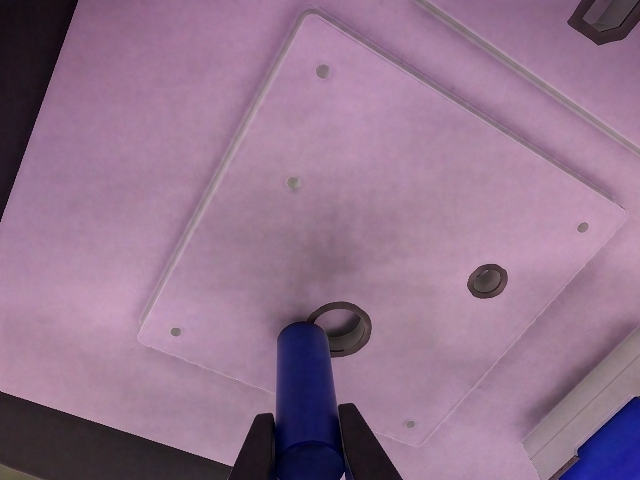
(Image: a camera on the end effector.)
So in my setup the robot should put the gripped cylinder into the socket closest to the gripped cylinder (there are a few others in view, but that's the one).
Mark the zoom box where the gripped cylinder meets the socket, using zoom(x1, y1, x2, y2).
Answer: zoom(160, 210, 430, 480)
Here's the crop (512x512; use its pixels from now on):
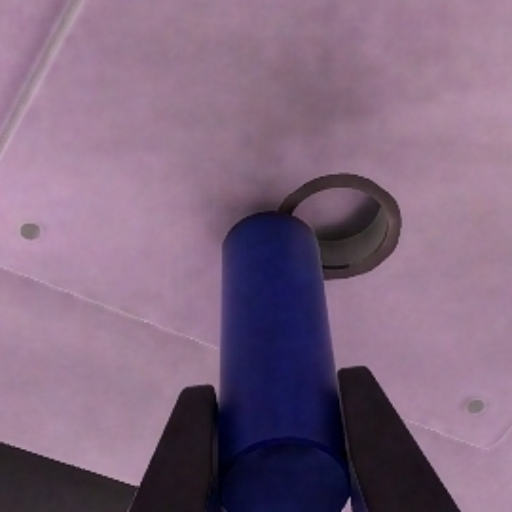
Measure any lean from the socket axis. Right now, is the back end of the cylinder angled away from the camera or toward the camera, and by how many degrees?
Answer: Toward the camera, 4 degrees
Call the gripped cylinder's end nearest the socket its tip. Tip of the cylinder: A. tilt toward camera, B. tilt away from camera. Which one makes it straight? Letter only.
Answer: A
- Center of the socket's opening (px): (337, 229)
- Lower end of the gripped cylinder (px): (270, 251)
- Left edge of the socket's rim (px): (286, 235)
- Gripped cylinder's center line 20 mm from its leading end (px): (274, 328)
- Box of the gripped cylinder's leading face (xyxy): [221, 209, 318, 291]
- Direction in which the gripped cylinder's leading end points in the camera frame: [-0.06, -0.39, 0.92]
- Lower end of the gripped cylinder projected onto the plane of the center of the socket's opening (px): (269, 240)
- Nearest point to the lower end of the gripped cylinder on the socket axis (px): (339, 239)
